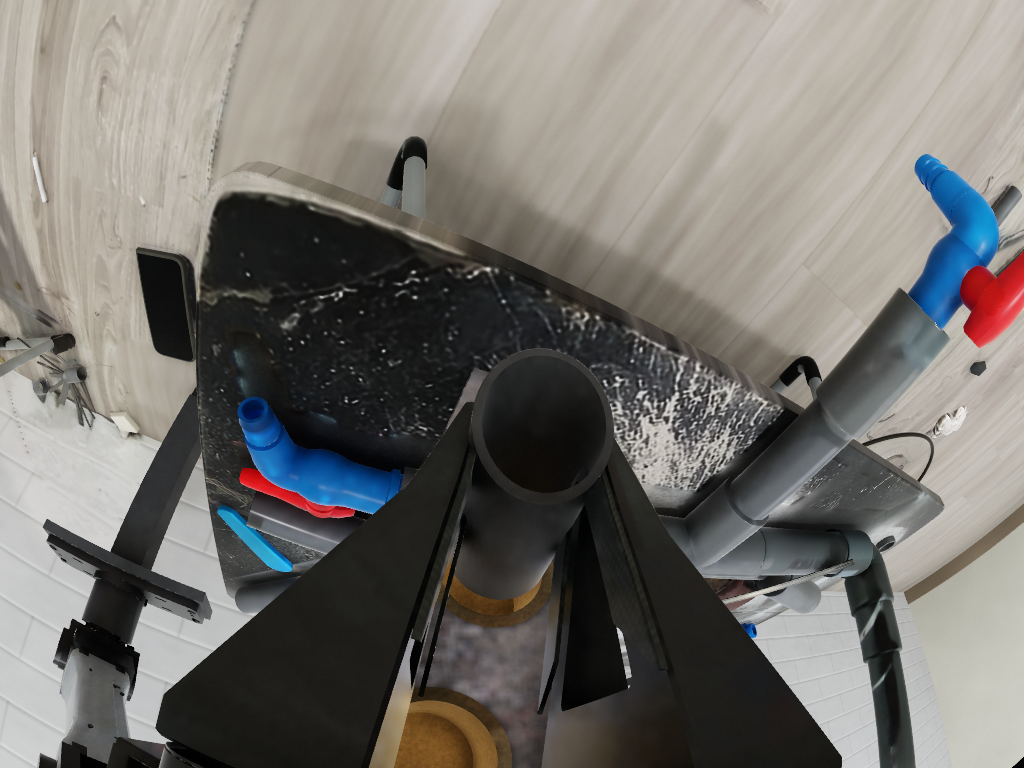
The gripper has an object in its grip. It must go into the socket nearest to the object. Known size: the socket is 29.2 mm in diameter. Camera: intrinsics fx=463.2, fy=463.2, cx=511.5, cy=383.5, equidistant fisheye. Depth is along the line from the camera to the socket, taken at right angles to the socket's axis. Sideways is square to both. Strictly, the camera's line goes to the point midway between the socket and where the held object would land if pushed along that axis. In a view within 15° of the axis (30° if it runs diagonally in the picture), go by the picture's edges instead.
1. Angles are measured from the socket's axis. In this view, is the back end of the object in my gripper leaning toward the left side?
Yes
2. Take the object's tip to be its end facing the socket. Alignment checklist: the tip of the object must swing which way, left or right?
left
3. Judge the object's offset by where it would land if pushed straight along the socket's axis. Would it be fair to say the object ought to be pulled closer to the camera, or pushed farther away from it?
pulled
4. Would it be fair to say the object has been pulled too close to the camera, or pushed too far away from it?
pushed
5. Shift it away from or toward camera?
Toward
